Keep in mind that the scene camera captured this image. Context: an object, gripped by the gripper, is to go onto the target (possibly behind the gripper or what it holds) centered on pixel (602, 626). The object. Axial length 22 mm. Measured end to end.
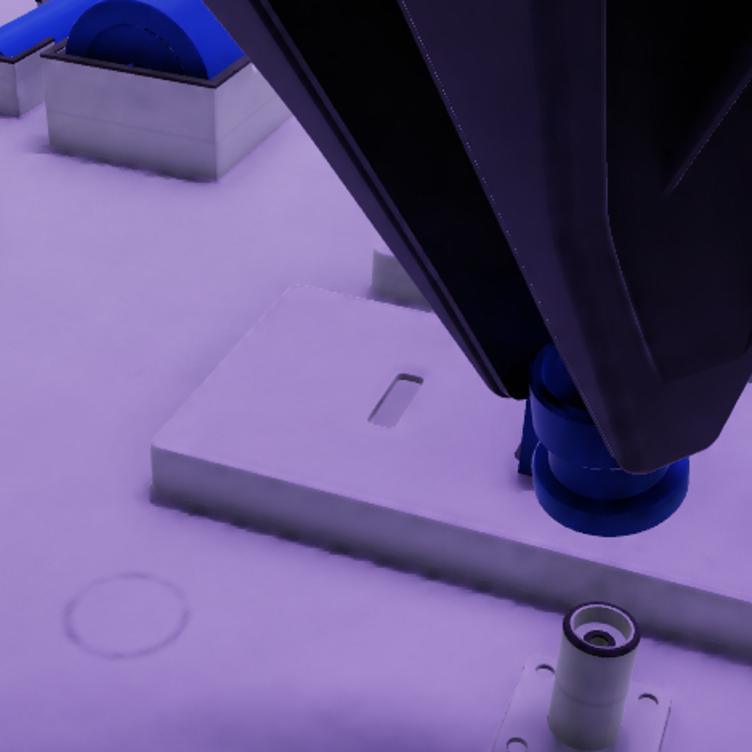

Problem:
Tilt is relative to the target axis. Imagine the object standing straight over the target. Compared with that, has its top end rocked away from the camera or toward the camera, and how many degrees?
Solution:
Toward the camera, 13 degrees.
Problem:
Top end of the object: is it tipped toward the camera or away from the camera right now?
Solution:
toward
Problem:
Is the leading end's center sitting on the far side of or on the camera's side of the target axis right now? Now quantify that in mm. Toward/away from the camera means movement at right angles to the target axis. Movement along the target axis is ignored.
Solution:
camera's side, 3.1 mm
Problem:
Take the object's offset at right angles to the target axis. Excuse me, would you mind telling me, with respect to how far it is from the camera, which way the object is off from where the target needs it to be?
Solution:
Too near the camera
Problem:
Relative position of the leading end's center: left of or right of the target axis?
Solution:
left
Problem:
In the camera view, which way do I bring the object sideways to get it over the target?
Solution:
To the right
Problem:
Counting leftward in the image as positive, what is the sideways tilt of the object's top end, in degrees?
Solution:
9°
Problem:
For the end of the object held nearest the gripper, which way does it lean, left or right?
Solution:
left
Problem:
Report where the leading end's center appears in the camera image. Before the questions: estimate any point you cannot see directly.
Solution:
(610, 482)
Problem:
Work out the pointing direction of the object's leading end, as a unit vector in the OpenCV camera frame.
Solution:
[0.15, 0.69, 0.70]
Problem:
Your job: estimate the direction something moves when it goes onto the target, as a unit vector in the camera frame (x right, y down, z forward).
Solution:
[-0.04, 0.82, 0.58]
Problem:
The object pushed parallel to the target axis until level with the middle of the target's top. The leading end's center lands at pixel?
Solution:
(582, 642)
